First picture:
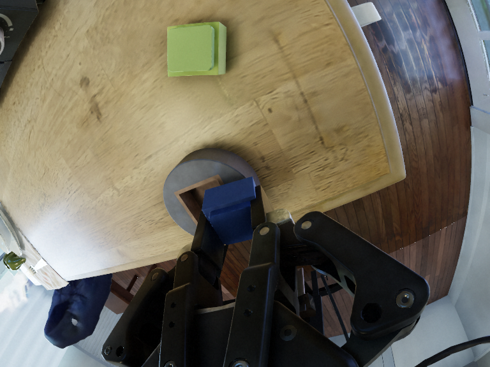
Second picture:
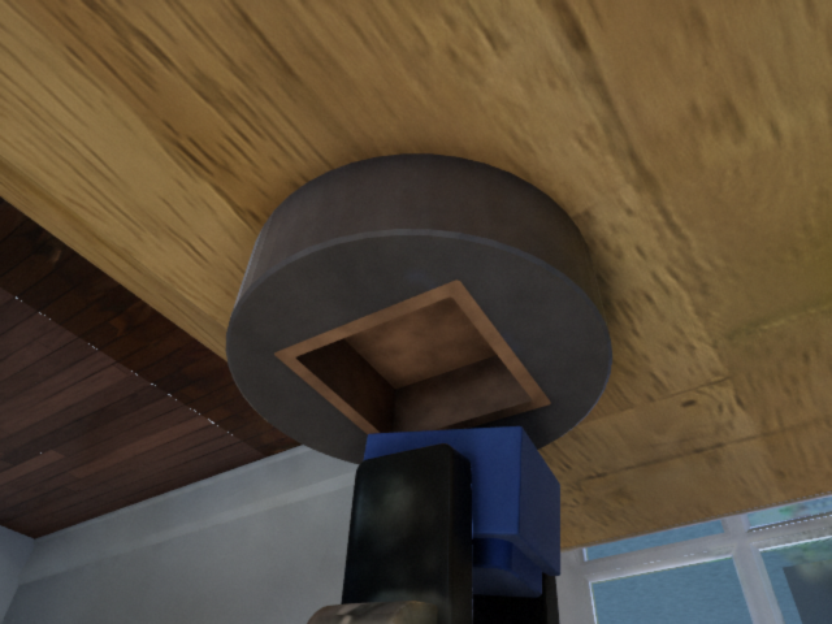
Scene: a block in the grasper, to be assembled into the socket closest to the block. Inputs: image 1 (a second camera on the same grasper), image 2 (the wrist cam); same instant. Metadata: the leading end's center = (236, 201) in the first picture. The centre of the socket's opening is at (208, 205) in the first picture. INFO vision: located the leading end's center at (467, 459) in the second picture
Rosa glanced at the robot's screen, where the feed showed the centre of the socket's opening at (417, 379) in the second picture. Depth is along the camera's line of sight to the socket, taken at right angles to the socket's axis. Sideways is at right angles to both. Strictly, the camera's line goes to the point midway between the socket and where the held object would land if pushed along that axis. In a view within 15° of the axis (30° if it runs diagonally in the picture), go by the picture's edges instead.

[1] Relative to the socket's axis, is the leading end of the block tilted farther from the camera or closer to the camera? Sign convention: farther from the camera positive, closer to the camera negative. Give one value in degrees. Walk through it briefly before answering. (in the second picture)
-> If it were straight, the block would be seen about 60° from end-on
It's seen about 70° from end-on
Its rear end leans 70 - 60 = 10° farther from the camera, so its leading end points closer to the camera
Final answer: -10
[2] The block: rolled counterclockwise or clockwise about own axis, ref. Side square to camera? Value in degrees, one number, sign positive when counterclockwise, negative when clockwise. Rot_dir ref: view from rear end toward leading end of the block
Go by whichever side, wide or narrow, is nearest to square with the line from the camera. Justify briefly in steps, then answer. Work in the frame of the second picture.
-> Across its leading end, its midline runs from (399, 461) to (543, 457)
Square to the camera, that would run from (393, 451) to (544, 467)
So it's rolled about 21° counterclockwise
Final answer: +21
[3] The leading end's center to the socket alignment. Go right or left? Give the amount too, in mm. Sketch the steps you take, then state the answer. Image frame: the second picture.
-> Leading end at (467, 459), socket at (417, 379)
Gap along the axis ≈ 5.0 mm
Pushed straight in, it lands at (467, 438)
Its miss has a component of 50.6 px right
Scale that way ≈ 4.93 px/mm
Offset = 50.6 / 4.93 = 10.3 mm
Final answer: 10.3 mm left
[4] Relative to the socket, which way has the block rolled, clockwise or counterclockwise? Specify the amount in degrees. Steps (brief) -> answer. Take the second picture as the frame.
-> Across its leading end, its midline runs from (399, 461) to (543, 457)
Matched to the socket, that would run from (404, 465) to (539, 452)
So it's rolled about 9° clockwise
Final answer: 9 degrees clockwise
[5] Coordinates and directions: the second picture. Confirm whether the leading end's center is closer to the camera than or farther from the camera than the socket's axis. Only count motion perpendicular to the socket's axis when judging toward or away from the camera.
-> Farther
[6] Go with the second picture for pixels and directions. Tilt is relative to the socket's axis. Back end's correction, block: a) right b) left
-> a
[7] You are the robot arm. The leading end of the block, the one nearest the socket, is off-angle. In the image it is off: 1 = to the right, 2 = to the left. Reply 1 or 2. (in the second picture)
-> 1
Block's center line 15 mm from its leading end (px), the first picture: (236, 217)
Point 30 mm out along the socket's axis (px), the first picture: (195, 233)
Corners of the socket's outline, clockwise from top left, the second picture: (294, 357), (451, 296), (532, 400), (391, 442)
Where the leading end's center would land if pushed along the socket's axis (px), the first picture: (237, 197)
